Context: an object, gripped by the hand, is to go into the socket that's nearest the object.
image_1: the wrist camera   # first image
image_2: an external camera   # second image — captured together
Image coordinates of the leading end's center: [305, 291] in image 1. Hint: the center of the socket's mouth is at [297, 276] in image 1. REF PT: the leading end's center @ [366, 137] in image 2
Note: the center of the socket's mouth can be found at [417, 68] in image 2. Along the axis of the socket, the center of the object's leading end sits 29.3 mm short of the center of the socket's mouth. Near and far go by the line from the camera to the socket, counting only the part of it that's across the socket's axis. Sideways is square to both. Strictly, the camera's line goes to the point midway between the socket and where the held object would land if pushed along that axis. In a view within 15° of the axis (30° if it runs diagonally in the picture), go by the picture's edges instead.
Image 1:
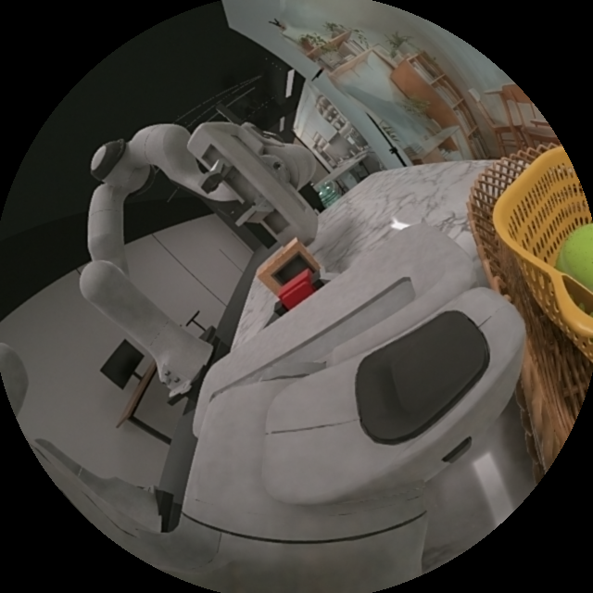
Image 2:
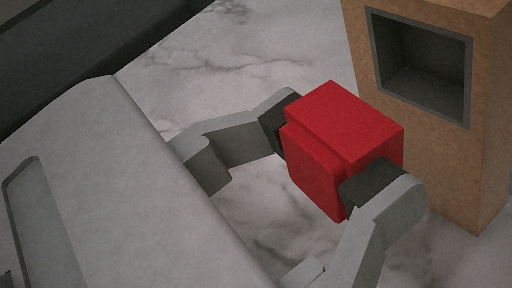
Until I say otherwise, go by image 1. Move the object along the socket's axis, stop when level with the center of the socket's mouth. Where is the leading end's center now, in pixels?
[302, 279]
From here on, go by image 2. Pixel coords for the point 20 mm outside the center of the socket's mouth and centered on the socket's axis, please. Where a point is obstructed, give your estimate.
[378, 104]
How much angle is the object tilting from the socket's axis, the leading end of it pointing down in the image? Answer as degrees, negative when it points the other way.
+8.9
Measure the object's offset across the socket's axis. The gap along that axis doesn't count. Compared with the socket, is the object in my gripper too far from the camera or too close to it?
It's too far from the camera.
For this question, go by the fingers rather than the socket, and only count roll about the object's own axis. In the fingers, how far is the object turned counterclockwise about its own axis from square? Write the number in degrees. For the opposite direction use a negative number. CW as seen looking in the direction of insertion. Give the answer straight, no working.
-2.2
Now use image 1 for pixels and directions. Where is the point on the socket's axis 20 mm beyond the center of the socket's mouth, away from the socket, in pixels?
[298, 284]
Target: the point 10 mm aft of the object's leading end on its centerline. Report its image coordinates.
[304, 295]
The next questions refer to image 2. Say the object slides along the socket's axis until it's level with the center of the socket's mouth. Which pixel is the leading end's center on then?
[423, 83]
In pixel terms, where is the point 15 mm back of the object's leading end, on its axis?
[330, 162]
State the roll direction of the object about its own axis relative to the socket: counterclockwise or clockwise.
Clockwise
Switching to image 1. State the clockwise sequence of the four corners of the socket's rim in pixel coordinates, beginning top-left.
[273, 275], [298, 253], [320, 277], [295, 297]
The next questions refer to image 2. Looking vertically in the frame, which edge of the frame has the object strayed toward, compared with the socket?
The bottom edge
